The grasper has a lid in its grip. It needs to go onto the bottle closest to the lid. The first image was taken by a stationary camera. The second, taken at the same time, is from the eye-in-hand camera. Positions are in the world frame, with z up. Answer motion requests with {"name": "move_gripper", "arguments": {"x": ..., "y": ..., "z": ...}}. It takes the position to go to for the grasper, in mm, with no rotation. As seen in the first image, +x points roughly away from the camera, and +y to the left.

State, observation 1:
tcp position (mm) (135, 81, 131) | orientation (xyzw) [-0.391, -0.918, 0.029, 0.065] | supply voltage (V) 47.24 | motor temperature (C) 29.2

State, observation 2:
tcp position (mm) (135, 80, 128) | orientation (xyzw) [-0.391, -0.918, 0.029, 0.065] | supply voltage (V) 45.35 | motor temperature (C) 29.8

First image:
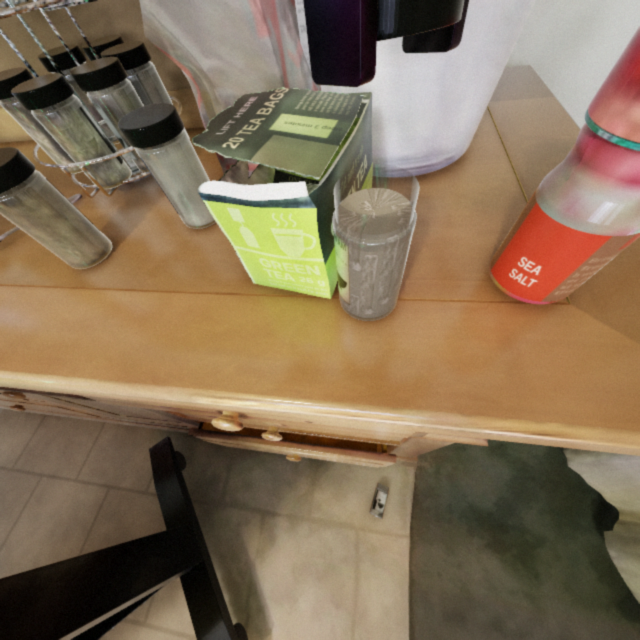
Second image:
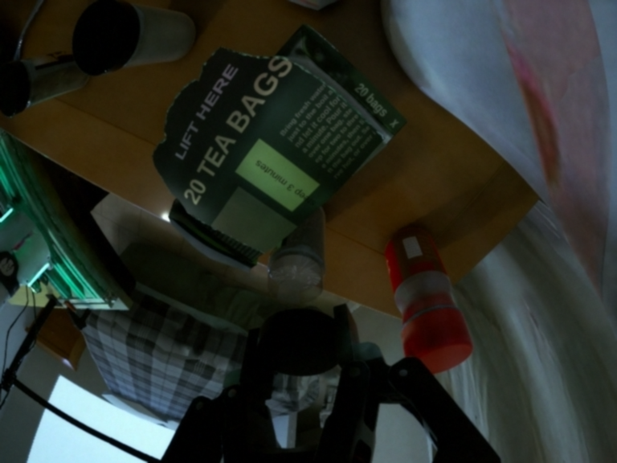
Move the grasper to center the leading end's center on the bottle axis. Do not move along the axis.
{"name": "move_gripper", "arguments": {"x": 122, "y": 83, "z": 128}}

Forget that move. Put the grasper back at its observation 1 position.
{"name": "move_gripper", "arguments": {"x": 135, "y": 81, "z": 131}}
